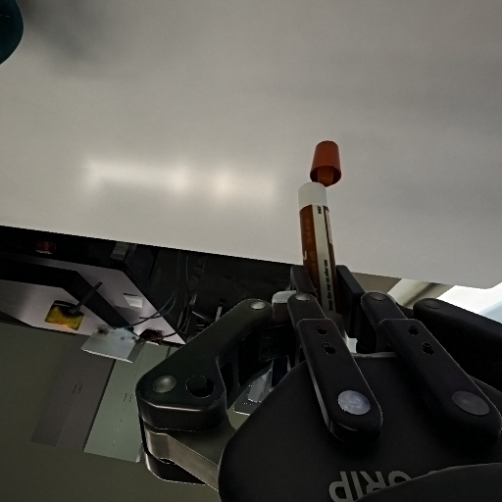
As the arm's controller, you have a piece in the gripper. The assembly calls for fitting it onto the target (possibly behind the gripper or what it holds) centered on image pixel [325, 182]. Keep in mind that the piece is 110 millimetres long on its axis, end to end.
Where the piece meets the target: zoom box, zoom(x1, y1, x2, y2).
zoom(270, 150, 370, 250)
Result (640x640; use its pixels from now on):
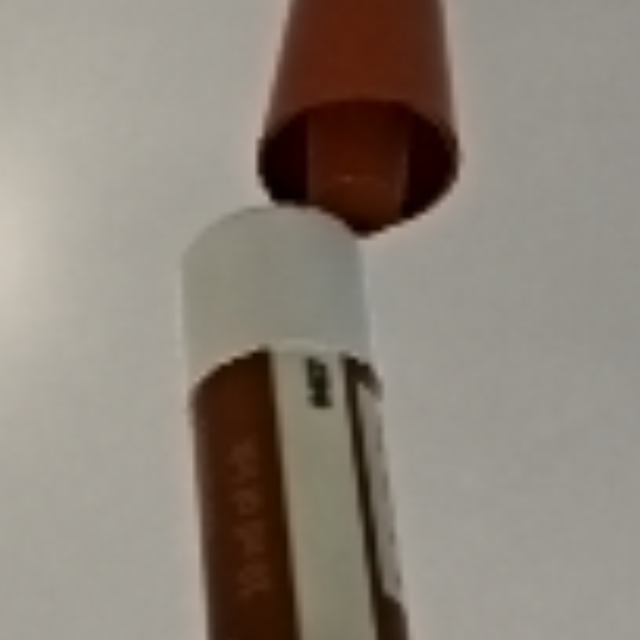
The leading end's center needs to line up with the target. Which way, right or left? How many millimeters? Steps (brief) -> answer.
Leading end at [268, 263], target at [354, 209]
Gap along the axis ≈ 2.8 mm
Pushed straight on, it lands at [270, 240]
Its miss has a component of 82.1 px left
Scale that way ≈ 10.7 px/mm
Offset = 82.1 / 10.7 = 7.7 mm
Answer: Right, 7.7 mm
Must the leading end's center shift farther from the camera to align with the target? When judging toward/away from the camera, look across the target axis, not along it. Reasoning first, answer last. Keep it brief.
Leading end at [268, 263], target at [354, 209]
Gap along the axis ≈ 2.8 mm
Pushed straight on, it lands at [270, 240]
Its miss has a component of 33.4 px farther from the camera
Scale that way ≈ 7.18 px/mm
Offset = 33.4 / 7.18 = 4.7 mm
Answer: No
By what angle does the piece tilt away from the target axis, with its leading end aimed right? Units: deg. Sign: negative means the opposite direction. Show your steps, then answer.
Leading end at [268, 263]
30 mm back along its center line: [295, 523]
If it were straight, that would be at [247, 522]
The difference has a component of 47.7 px right
At about 11.48 px/mm, that's 47.7 / 11.48 = 4.2 mm
Its tail end leans asin(4.2 / 30) = 8° that way, so its leading end points left
Answer: -8
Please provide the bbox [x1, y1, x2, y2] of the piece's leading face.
[174, 199, 363, 321]
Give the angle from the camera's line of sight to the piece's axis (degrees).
50 deg
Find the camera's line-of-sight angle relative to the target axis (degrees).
48 deg
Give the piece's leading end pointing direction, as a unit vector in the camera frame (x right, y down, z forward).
[0.02, -0.87, 0.50]
